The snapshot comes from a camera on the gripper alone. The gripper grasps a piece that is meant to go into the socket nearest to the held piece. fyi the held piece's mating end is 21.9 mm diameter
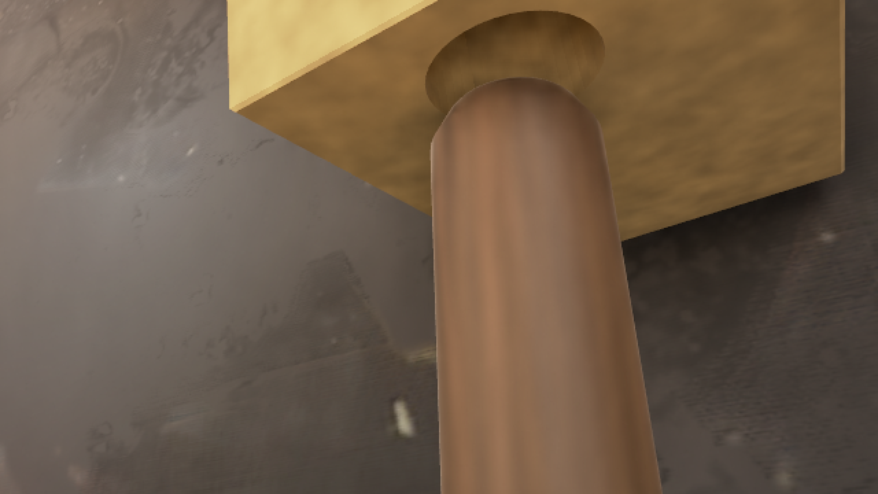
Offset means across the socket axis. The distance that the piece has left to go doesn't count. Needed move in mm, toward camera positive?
4.8 mm
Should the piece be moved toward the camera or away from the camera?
toward the camera
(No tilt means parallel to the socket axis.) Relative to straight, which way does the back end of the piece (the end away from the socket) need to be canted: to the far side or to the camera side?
Far side
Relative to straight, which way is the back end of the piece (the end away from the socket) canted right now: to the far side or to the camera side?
Camera side
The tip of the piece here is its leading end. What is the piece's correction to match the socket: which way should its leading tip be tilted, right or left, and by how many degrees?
Left, 5 degrees
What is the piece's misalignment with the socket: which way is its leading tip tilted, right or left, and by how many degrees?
Right, 5 degrees
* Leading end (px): (512, 118)
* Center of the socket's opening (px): (514, 74)
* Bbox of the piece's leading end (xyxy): [443, 69, 583, 159]
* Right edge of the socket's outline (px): (605, 51)
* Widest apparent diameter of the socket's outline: 184 px
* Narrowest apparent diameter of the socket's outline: 106 px
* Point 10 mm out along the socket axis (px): (529, 143)
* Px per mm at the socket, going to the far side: 4.6
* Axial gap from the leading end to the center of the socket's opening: 3.3 mm
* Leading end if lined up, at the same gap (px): (519, 96)
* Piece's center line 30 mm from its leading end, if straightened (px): (558, 340)
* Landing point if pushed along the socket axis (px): (508, 97)
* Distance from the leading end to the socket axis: 5.0 mm
